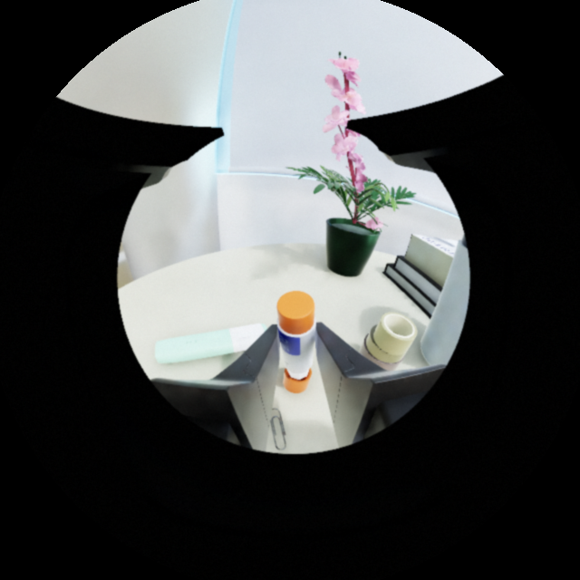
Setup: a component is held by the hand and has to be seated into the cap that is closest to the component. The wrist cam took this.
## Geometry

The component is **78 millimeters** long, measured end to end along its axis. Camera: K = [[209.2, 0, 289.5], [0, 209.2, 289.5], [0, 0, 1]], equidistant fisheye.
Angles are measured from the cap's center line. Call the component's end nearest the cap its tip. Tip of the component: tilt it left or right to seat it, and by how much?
Left by 5.5°
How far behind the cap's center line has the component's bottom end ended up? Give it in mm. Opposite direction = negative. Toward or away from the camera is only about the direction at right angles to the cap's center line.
0
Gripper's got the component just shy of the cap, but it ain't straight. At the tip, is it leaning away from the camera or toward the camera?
Away
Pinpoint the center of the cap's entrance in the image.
(298, 371)
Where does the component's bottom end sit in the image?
(298, 369)
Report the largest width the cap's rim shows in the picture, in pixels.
23
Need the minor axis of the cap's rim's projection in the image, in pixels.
19
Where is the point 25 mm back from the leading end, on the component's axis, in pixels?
(297, 355)
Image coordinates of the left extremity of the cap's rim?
(286, 368)
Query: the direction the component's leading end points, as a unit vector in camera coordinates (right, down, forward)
[0.05, 0.71, 0.71]
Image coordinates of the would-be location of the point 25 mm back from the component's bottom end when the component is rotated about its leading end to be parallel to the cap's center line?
(302, 349)
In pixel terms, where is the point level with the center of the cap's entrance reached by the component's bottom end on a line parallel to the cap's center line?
(298, 371)
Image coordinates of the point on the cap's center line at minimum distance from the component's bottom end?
(298, 369)
